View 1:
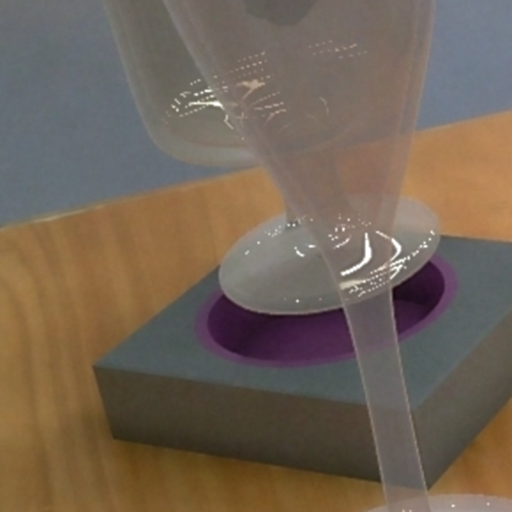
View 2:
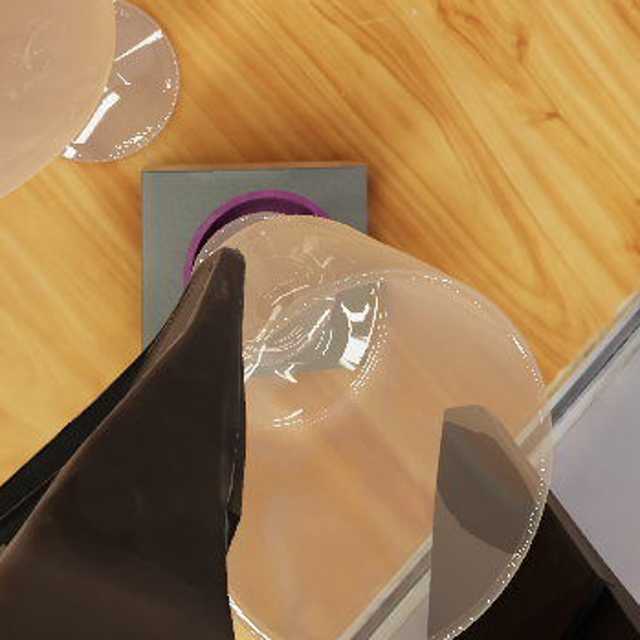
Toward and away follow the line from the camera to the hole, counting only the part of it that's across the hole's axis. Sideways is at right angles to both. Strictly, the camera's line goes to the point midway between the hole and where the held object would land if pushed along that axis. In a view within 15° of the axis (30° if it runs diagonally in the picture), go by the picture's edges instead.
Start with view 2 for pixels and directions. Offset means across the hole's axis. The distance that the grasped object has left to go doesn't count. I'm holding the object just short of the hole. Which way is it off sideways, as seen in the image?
Left.
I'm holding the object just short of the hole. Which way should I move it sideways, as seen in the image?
Right.
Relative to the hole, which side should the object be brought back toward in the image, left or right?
Right
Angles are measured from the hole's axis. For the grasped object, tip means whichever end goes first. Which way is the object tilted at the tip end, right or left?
Left
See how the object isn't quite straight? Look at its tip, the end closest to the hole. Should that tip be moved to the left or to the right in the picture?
Right
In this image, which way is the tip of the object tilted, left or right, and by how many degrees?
Left, 4 degrees
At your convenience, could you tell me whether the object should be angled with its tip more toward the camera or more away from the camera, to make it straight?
Toward
